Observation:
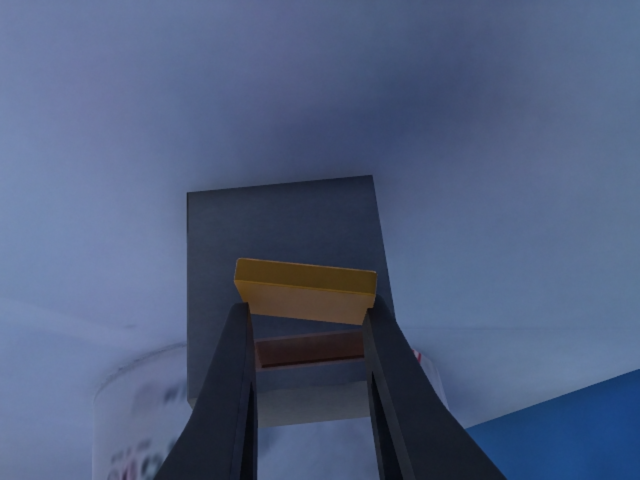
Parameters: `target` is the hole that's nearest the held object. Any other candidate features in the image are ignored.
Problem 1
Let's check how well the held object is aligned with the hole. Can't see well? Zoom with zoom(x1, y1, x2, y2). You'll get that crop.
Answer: zoom(150, 130, 410, 390)
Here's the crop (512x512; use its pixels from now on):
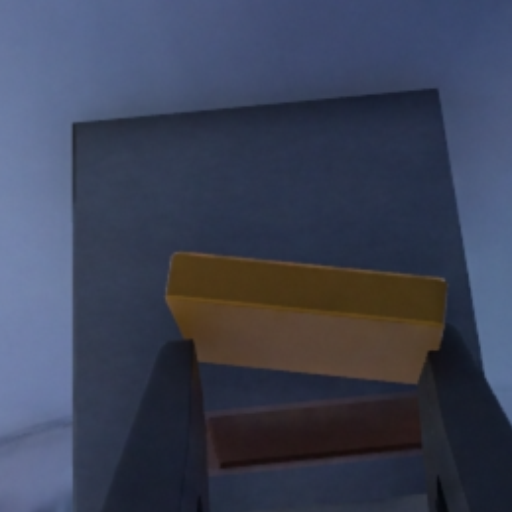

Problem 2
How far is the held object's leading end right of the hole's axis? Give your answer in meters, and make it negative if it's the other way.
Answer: 0.0000

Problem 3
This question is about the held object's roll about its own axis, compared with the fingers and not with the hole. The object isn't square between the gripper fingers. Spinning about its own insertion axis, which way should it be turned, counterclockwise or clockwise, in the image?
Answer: counterclockwise

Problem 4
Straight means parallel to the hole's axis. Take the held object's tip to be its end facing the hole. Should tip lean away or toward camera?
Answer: toward

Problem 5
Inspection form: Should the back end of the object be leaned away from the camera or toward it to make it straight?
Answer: The back end should be leaned 12° away from the camera.

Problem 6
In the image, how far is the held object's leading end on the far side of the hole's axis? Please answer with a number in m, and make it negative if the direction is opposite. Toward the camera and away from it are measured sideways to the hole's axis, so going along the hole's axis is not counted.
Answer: -0.0004

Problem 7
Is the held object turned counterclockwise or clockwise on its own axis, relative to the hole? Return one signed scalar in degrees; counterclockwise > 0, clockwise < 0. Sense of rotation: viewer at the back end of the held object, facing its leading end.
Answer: -12
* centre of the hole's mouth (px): [321, 432]
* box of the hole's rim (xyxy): [206, 395, 438, 470]
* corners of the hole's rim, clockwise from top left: [206, 417], [431, 395], [438, 446], [209, 470]
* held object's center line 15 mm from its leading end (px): [309, 318]
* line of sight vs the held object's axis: 13°
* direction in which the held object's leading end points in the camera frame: [0.01, 0.32, 0.95]
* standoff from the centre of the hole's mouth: 0.0239 m
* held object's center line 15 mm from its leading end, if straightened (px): [307, 289]
